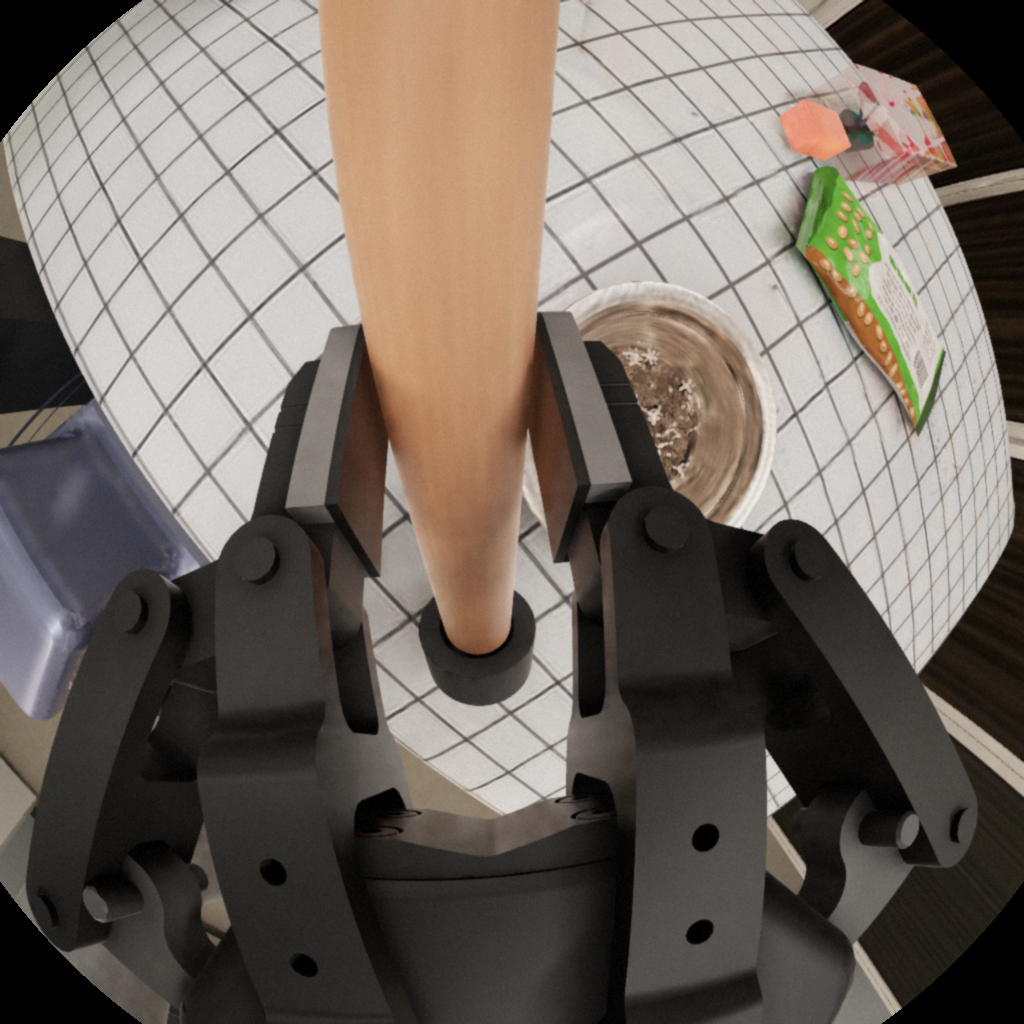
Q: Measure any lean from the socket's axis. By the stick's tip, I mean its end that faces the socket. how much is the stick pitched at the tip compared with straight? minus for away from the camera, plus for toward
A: -11.7°

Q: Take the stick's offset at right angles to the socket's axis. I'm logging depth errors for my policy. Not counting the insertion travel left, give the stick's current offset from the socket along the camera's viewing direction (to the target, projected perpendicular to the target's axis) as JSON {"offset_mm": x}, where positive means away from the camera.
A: {"offset_mm": -2.2}
